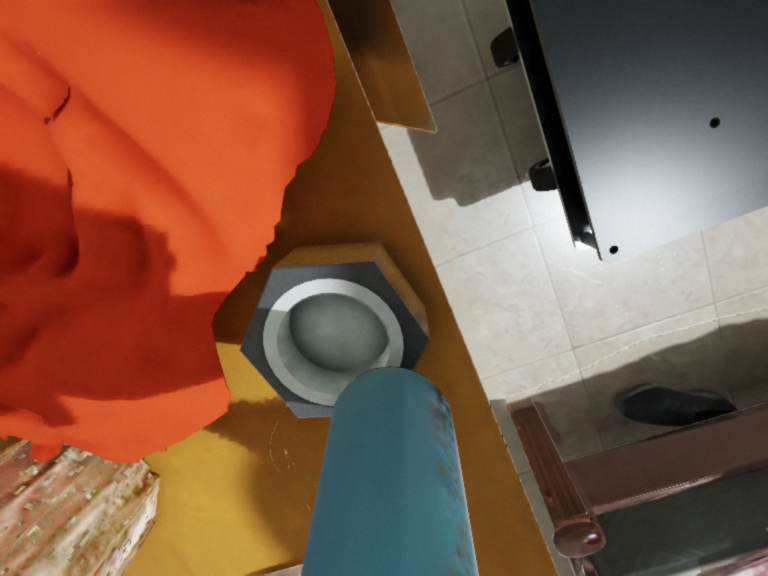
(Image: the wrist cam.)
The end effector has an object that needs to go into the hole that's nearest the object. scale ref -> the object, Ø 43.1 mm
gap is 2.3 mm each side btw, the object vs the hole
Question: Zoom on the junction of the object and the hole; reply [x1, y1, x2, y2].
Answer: [200, 136, 640, 576]
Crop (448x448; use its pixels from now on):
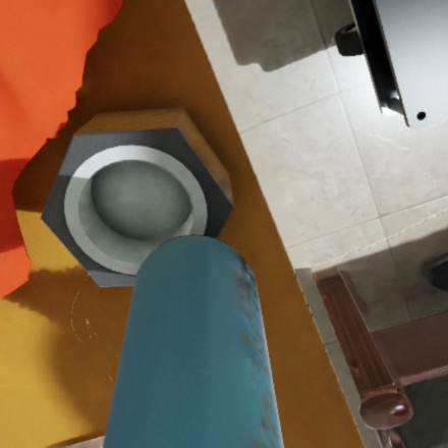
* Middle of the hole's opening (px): (135, 213)
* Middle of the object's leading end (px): (195, 276)
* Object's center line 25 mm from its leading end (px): (194, 332)
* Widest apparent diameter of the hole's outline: 116 px
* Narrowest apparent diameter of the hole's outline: 102 px
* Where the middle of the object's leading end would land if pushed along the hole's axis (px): (196, 243)

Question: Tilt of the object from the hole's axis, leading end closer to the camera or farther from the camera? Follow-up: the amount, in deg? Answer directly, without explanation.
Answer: 6° closer

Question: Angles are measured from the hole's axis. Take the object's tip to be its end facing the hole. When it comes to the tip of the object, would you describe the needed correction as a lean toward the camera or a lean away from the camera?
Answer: Away

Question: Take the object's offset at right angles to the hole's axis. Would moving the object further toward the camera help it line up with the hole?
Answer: Yes

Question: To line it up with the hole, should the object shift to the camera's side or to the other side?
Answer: the camera's side

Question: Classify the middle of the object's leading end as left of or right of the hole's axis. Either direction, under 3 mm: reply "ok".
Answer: Right

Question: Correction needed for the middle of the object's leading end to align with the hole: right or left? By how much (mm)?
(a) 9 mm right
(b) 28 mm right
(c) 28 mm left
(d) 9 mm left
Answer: c
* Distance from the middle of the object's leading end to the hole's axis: 29 mm
